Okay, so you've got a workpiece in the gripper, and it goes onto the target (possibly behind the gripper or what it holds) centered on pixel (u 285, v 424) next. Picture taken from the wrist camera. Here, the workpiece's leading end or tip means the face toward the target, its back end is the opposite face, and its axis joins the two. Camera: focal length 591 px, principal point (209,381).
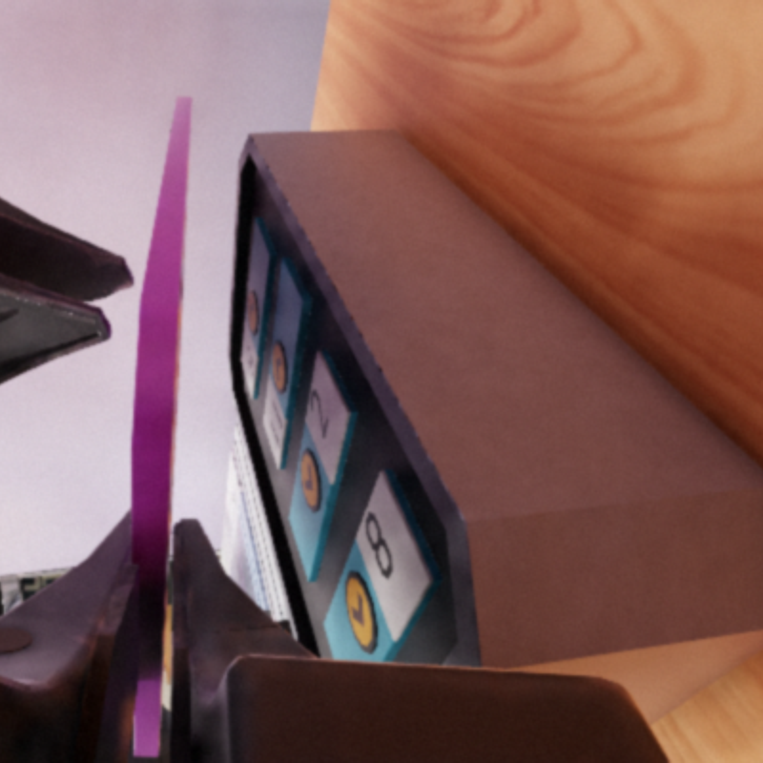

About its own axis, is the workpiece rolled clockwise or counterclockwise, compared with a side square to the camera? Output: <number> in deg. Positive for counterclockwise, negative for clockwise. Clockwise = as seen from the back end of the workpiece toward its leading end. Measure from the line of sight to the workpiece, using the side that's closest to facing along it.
-33.1

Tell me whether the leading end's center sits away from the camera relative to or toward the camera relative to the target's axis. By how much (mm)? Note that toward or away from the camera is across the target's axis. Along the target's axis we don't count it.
Can't tell exactly from this view: somewhere between 1.0 mm toward and 10.0 mm away. I'd look again from closer, or from another side.

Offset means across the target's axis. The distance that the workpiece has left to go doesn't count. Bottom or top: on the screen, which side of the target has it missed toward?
top

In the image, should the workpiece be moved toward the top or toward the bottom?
Bottom

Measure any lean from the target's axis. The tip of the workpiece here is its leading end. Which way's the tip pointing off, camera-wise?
Toward the camera.

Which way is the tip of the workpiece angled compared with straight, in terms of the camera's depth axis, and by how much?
Toward the camera, 4.2°
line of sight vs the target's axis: 75.9°
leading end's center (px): (179,358)

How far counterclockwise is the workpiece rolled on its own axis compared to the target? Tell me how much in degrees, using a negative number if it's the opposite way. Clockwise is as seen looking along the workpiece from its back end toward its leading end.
6.5
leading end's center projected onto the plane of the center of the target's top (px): (276,351)

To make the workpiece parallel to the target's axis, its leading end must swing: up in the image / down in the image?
up

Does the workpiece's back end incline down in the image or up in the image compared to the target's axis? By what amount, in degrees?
7.5° up
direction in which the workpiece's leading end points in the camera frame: [1.00, 0.05, 0.05]
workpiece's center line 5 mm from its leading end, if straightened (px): (164,359)
